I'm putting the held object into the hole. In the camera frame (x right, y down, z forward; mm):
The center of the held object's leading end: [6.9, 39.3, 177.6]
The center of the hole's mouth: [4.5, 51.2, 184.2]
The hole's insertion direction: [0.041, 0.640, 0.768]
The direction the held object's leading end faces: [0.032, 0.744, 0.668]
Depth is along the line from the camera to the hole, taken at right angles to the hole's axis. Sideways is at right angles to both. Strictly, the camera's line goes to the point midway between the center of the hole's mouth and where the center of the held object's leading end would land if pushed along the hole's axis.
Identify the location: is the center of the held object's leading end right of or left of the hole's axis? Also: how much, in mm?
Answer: right, 3.0 mm

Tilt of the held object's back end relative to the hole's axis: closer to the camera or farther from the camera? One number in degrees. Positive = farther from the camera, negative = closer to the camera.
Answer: +8

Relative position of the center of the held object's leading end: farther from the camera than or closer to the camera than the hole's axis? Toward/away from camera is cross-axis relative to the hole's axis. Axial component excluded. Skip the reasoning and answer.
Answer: farther

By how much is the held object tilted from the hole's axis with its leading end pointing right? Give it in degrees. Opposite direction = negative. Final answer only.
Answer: -1
